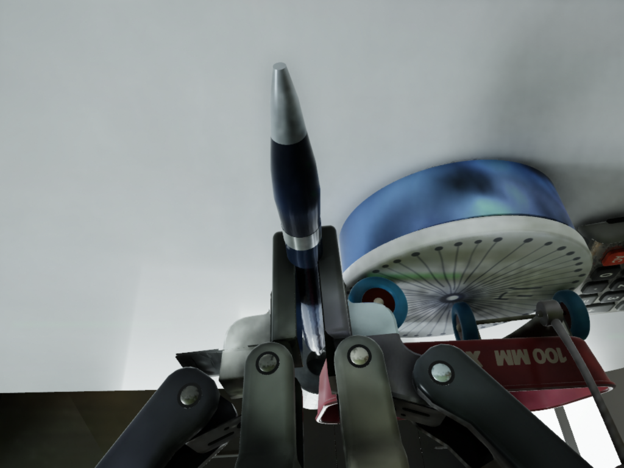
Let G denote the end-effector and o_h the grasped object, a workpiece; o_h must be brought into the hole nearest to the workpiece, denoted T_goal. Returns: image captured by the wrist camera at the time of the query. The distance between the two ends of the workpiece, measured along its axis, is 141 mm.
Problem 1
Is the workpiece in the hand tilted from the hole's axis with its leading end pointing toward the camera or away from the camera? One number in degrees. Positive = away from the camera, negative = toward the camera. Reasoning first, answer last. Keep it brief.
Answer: Leading end at (318, 351)
50 mm back along its center line: (311, 300)
If it were straight, that would be at (332, 308)
The difference has a component of 1.6 px away from the camera
At about 2.61 px/mm, that's 1.6 / 2.61 = 0.6 mm
Its back end leans asin(0.6 / 50) = 1° that way, so its leading end points toward the camera
Answer: -1
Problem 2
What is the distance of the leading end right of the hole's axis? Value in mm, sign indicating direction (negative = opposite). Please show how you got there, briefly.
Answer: Leading end at (318, 351), hole at (319, 362)
Gap along the axis ≈ 6.3 mm
Pushed straight in, it lands at (317, 355)
Its miss has a component of 3.6 px left
Scale that way ≈ 2.16 px/mm
Offset = 3.6 / 2.16 = 1.7 mm
Answer: -1.7
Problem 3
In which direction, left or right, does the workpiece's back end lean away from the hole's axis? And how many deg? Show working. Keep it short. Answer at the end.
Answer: Leading end at (318, 351)
50 mm back along its center line: (311, 300)
If it were straight, that would be at (332, 308)
The difference has a component of 22.2 px left
At about 2.83 px/mm, that's 22.2 / 2.83 = 7.8 mm
Its back end leans asin(7.8 / 50) = 9° that way, so its leading end points right
Answer: 9° left
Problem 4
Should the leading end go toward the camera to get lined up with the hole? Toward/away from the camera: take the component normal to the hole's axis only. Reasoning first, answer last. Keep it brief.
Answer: Leading end at (318, 351), hole at (319, 362)
Gap along the axis ≈ 6.3 mm
Pushed straight in, it lands at (317, 355)
Its miss has a component of 5.5 px away from the camera
Scale that way ≈ 2.14 px/mm
Offset = 5.5 / 2.14 = 2.6 mm
Answer: yes
